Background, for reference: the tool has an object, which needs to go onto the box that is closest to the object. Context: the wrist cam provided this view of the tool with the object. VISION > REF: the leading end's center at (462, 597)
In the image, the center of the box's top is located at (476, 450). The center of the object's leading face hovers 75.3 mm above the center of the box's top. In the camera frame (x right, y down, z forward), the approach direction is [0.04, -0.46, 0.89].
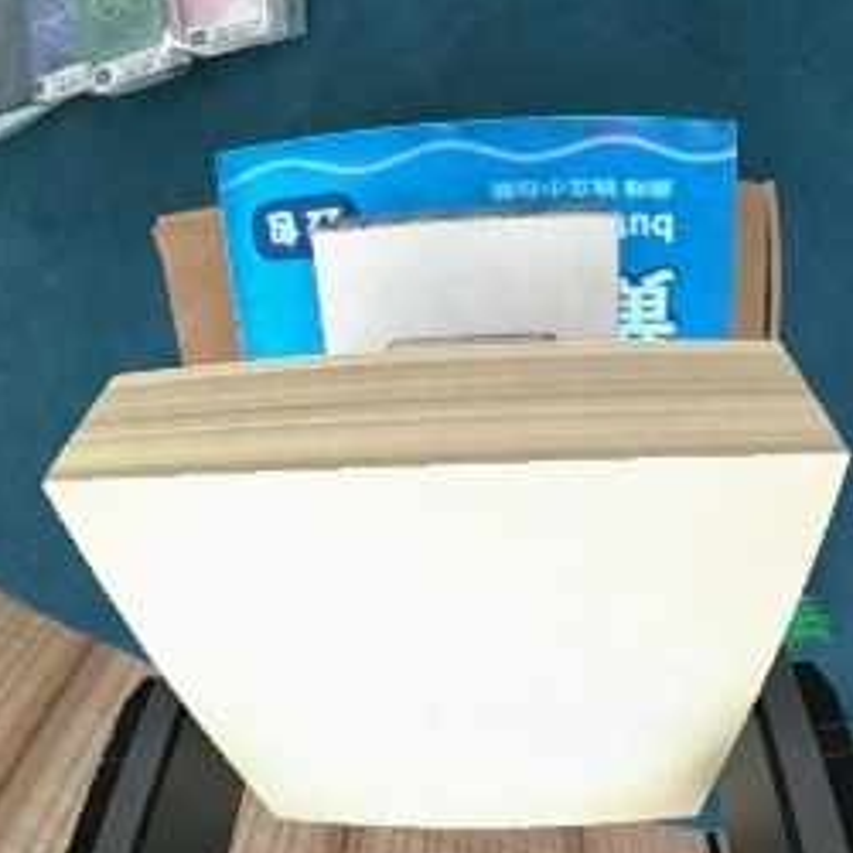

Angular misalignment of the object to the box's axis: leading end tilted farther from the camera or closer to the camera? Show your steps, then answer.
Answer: Leading end at (462, 597)
10 mm back along its center line: (458, 659)
If it were straight, that would be at (457, 646)
The difference has a component of 14.3 px farther from the camera
At about 6.15 px/mm, that's 14.3 / 6.15 = 2.3 mm
Its tail end leans asin(2.3 / 10) = 13° that way, so its leading end points closer to the camera
Answer: Closer
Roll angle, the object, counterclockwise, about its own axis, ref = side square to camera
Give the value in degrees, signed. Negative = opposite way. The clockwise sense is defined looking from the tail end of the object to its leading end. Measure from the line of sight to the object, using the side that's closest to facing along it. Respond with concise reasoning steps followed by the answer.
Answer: Across its leading end, its midline runs from (217, 598) to (726, 584)
Square to the camera, that would run from (208, 576) to (717, 606)
So it's rolled about 8° counterclockwise
Answer: 8
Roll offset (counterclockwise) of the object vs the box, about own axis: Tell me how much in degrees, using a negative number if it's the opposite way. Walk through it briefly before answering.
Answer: Across its leading end, its midline runs from (217, 598) to (726, 584)
Matched to the box, that would run from (216, 595) to (725, 587)
So it's rolled about 1° counterclockwise
Answer: 1
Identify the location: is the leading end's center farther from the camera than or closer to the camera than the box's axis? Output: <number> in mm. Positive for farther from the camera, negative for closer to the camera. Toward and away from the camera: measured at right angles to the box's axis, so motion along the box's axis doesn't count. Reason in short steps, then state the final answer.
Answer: Leading end at (462, 597), box at (476, 450)
Gap along the axis ≈ 75.3 mm
Pushed straight on, it lands at (482, 399)
Its miss has a component of 51.4 px closer to the camera
Scale that way ≈ 3.96 px/mm
Offset = 51.4 / 3.96 = 13.0 mm
Answer: -13.0
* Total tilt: 14 deg
